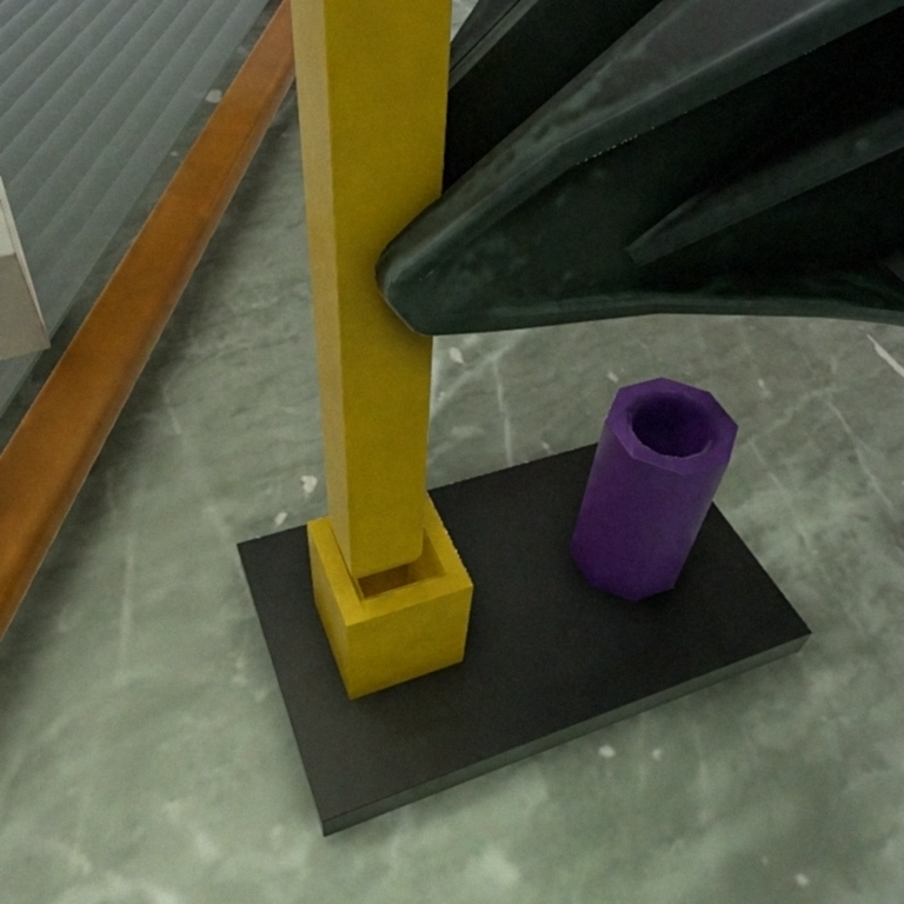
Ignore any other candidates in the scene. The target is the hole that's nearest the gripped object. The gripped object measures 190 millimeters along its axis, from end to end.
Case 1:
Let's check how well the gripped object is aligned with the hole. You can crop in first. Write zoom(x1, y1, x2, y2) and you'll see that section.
zoom(230, 320, 580, 670)
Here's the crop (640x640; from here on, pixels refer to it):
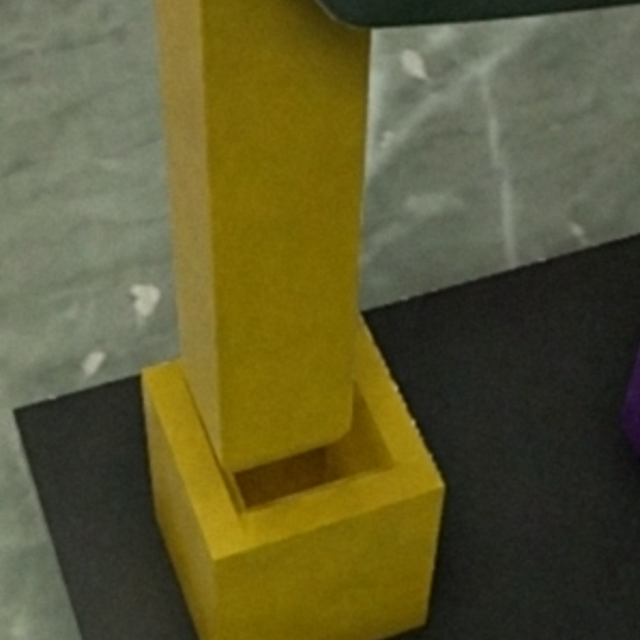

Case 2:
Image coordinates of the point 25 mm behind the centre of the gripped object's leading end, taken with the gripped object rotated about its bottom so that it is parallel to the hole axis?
(263, 259)

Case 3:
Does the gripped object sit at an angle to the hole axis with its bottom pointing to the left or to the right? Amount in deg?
0°

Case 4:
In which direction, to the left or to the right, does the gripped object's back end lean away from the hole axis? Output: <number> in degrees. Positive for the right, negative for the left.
0

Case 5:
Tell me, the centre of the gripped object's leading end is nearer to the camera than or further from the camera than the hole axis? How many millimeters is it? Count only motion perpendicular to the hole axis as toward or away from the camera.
2 mm nearer

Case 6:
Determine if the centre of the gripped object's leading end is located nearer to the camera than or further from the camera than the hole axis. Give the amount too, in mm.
2 mm nearer

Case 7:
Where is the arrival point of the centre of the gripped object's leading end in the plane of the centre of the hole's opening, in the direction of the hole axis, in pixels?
(265, 437)

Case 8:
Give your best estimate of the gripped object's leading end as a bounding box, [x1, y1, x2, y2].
[188, 352, 344, 480]

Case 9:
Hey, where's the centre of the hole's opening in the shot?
(289, 425)

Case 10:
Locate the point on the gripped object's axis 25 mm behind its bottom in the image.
(263, 257)

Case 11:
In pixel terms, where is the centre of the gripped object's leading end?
(265, 414)

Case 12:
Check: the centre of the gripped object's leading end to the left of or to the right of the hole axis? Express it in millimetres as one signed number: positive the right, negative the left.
-3

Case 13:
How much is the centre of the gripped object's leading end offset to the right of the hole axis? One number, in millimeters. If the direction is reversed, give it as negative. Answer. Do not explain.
-3

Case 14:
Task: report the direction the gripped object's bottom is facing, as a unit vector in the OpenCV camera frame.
[-0.06, 0.67, 0.74]

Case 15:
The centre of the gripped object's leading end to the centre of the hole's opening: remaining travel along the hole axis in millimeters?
4 mm

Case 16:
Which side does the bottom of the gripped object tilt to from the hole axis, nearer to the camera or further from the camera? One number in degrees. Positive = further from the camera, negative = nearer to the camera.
0

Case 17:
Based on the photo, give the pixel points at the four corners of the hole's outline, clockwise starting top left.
(191, 387), (334, 346), (390, 464), (240, 511)

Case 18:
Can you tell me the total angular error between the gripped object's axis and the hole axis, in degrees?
0
